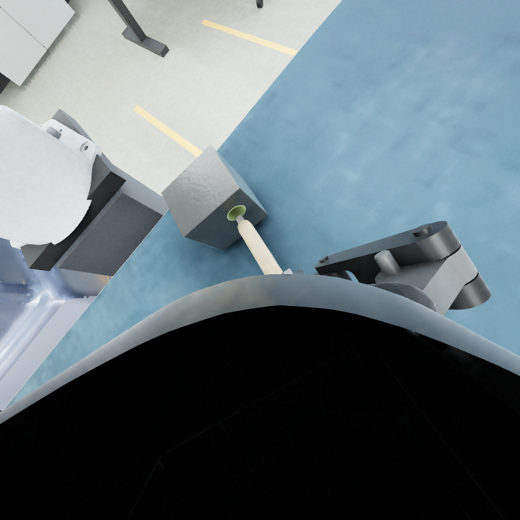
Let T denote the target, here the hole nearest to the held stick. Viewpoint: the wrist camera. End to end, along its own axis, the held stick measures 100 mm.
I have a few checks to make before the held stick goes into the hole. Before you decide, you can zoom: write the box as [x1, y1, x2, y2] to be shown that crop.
[190, 200, 290, 300]
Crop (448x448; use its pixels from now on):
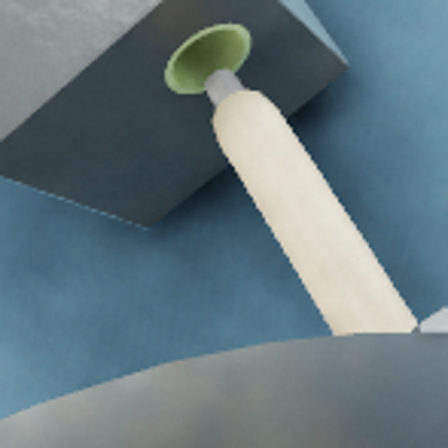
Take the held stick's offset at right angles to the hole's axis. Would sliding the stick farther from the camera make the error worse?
Yes
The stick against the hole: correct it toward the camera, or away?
toward the camera
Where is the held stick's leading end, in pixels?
(216, 76)
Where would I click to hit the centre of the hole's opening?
(209, 60)
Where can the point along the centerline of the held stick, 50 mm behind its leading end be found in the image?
(353, 294)
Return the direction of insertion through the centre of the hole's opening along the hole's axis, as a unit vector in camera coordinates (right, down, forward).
[-0.49, -0.80, 0.35]
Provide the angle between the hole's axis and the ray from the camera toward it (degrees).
56°
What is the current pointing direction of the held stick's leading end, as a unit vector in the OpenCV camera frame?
[-0.50, -0.81, 0.31]
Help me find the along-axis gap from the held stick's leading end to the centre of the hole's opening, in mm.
2.7 mm
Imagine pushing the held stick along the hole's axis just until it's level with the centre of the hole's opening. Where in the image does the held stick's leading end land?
(209, 66)
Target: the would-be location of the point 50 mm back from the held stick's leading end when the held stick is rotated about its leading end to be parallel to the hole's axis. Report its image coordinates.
(352, 290)
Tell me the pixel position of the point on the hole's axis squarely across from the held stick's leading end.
(215, 70)
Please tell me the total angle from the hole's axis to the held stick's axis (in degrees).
3°
